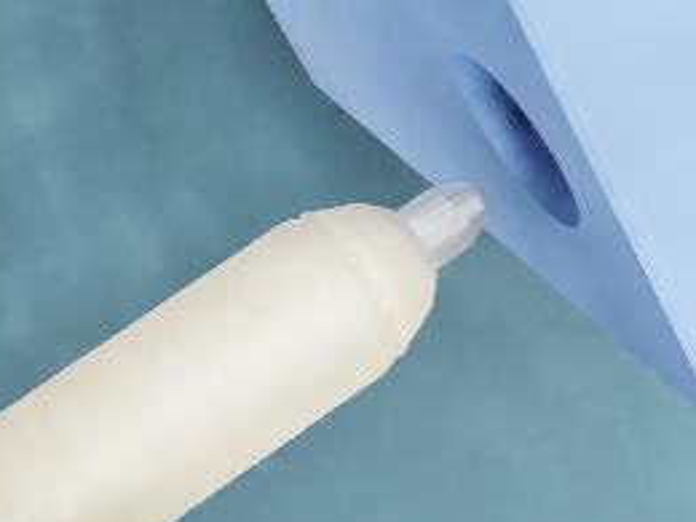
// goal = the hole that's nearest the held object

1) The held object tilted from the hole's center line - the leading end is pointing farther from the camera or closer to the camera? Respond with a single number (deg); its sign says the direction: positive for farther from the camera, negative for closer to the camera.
11

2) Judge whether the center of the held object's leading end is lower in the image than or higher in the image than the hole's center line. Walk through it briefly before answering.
Leading end at (476, 198), hole at (514, 140)
Gap along the axis ≈ 4.7 mm
Pushed straight in, it lands at (530, 162)
Its miss has a component of 26.9 px down in the image
Scale that way ≈ 13.94 px/mm
Offset = 26.9 / 13.94 = 1.9 mm
So: lower
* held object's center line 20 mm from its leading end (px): (252, 352)
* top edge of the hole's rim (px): (454, 53)
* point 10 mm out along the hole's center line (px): (399, 218)
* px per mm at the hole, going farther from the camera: 2.9
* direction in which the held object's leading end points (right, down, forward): [0.82, -0.54, 0.19]
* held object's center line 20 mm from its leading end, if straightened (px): (245, 354)
